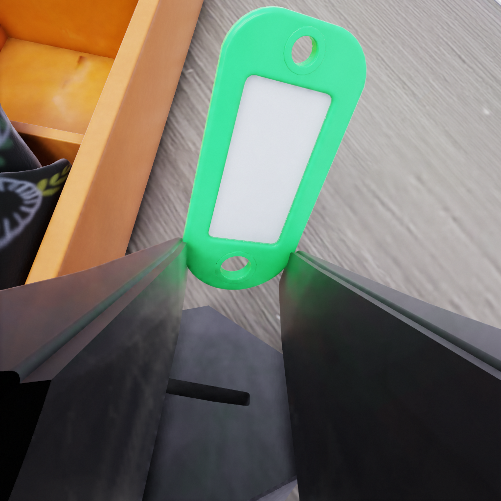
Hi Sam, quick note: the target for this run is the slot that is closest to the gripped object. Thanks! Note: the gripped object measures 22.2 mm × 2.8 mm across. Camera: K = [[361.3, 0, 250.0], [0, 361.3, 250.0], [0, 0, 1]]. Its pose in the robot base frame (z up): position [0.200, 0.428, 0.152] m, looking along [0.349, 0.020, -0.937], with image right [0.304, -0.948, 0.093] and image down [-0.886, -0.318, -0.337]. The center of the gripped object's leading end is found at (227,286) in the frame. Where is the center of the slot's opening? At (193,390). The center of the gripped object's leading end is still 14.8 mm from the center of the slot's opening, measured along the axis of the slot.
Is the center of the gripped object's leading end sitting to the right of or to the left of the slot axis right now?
right
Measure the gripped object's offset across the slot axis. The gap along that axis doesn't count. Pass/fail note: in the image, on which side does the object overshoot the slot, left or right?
Right
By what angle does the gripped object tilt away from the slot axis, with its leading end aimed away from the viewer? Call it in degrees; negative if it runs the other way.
1
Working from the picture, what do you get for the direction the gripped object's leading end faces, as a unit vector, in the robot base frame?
[-0.58, 0.01, -0.82]
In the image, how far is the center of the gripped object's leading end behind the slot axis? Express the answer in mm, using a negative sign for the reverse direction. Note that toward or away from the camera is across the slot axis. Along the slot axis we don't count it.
15.5
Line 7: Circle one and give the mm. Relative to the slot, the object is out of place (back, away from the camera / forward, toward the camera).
Back, away from the camera, 15.5 mm
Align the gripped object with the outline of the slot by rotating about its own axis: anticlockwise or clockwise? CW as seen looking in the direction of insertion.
clockwise
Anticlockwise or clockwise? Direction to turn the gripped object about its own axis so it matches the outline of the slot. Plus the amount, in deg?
12° clockwise
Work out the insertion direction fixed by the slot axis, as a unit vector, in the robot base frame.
[-0.60, 0.00, -0.80]
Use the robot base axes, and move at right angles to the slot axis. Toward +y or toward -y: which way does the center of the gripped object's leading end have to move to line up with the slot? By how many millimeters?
0.4 mm -y
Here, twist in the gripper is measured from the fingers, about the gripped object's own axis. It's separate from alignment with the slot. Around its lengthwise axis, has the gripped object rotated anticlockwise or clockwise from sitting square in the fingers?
anticlockwise
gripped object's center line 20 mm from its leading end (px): (252,205)
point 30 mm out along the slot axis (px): (227,273)
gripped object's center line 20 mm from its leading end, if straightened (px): (252,204)
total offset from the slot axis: 15.6 mm
